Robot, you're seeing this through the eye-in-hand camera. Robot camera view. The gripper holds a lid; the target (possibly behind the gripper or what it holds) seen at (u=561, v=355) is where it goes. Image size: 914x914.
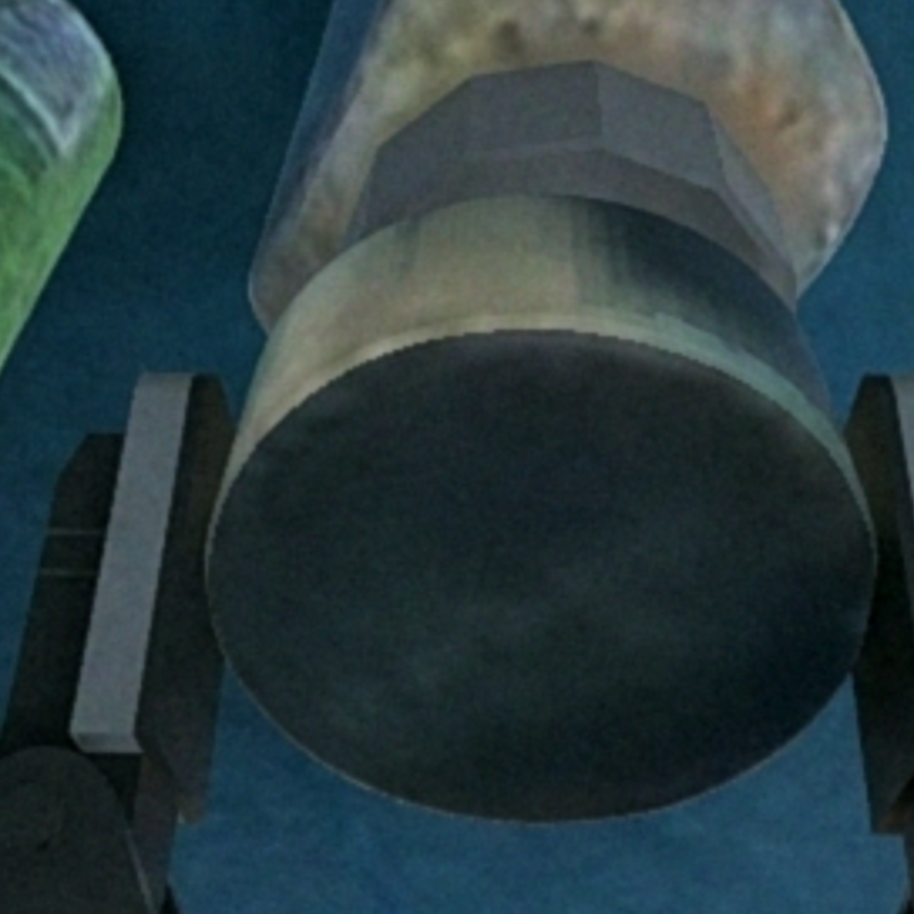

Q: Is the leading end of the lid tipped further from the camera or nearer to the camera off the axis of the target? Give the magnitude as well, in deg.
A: 1 degree further
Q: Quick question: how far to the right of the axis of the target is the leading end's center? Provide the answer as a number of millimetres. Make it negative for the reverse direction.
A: -3
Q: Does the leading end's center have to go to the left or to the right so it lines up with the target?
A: Right
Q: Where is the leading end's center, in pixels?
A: (533, 455)
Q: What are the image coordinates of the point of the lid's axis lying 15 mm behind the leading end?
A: (535, 547)
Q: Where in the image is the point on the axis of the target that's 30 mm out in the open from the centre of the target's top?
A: (569, 522)
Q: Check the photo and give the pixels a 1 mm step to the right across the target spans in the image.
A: 8.6
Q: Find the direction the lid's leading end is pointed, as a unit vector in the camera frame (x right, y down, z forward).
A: [0.04, -0.59, 0.80]
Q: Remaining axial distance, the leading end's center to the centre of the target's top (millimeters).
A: 19 mm
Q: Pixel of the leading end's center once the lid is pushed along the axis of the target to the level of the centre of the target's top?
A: (532, 353)
